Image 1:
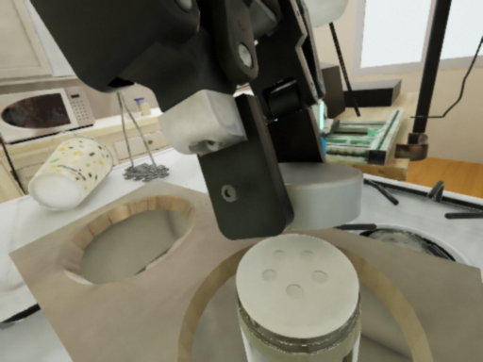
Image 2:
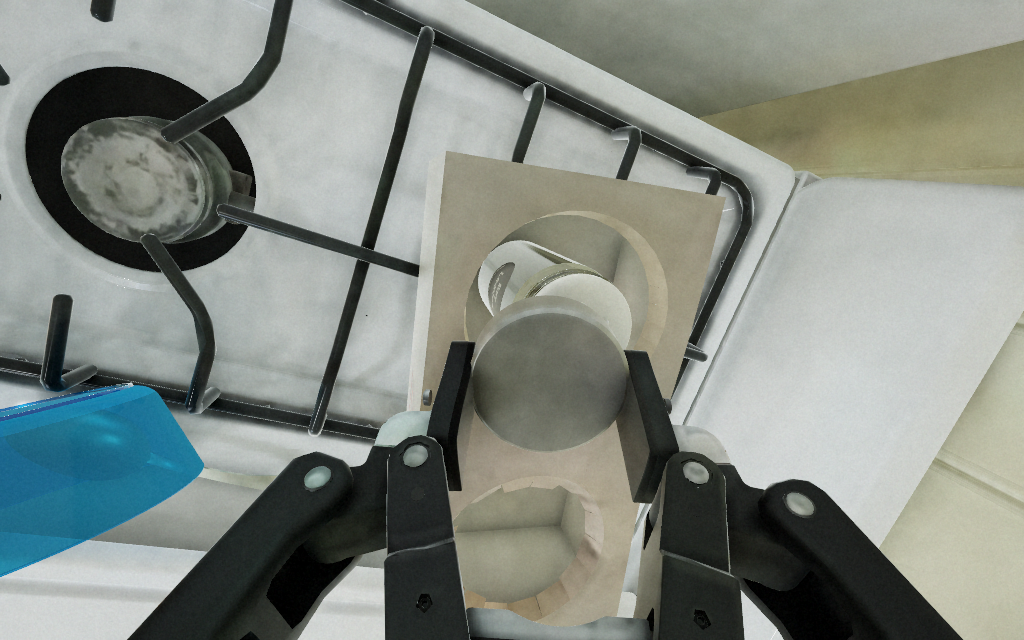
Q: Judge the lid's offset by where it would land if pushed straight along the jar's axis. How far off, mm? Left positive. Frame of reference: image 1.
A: -2 mm
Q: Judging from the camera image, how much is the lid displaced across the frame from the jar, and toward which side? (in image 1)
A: 2 mm toward the right
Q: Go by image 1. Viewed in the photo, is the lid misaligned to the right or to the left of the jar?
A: Right
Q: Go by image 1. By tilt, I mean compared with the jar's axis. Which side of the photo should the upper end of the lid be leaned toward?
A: The left.
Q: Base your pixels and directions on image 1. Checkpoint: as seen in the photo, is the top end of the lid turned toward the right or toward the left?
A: right
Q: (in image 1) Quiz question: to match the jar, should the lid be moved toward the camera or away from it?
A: Toward it
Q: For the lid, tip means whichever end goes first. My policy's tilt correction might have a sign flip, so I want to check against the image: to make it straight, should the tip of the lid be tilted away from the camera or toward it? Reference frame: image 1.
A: The tip should be tilted away from the camera.
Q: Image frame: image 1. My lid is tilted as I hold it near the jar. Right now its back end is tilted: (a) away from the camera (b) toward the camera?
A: a
